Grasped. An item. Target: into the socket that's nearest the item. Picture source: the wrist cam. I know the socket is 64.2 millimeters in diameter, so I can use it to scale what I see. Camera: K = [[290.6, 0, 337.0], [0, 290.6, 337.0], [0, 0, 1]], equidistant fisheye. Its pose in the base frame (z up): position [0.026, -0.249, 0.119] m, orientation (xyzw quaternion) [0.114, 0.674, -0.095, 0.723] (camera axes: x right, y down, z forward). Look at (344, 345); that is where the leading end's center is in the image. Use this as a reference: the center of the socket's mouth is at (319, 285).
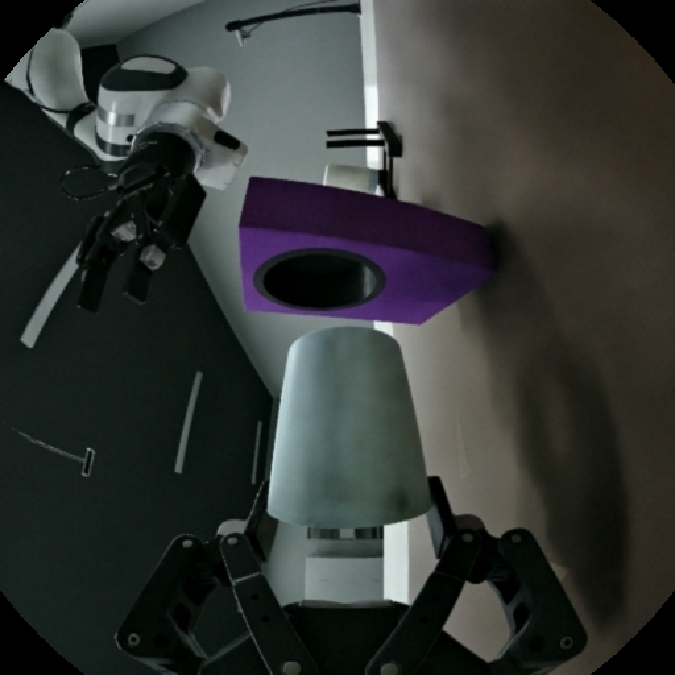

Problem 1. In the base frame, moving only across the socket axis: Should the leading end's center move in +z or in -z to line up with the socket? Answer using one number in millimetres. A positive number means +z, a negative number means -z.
13.5
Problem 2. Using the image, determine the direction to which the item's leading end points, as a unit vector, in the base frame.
[0.10, -0.99, 0.01]
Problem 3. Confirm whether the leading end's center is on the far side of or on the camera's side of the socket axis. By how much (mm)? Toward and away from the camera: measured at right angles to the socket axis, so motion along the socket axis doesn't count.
0.6 mm to the camera's side
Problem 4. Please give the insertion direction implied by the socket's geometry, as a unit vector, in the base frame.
[0.01, -1.00, 0.00]
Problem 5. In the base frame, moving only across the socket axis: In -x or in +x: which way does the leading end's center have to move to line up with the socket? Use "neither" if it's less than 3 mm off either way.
neither
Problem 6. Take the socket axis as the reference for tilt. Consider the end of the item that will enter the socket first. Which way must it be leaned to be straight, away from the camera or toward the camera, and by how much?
Toward the camera, 6°
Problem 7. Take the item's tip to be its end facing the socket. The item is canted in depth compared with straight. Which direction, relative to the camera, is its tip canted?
Away from the camera
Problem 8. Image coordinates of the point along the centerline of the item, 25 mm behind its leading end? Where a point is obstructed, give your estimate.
(346, 392)
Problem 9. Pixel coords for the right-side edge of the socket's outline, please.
(375, 285)
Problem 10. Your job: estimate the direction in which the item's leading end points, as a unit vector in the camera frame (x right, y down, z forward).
[-0.02, -0.92, 0.39]
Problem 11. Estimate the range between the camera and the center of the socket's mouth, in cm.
16.6 cm
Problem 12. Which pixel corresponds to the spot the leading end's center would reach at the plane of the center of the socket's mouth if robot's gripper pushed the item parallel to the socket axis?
(343, 285)
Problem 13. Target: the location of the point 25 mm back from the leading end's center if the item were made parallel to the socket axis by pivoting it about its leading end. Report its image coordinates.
(346, 393)
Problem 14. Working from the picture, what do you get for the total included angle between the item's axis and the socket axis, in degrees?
6
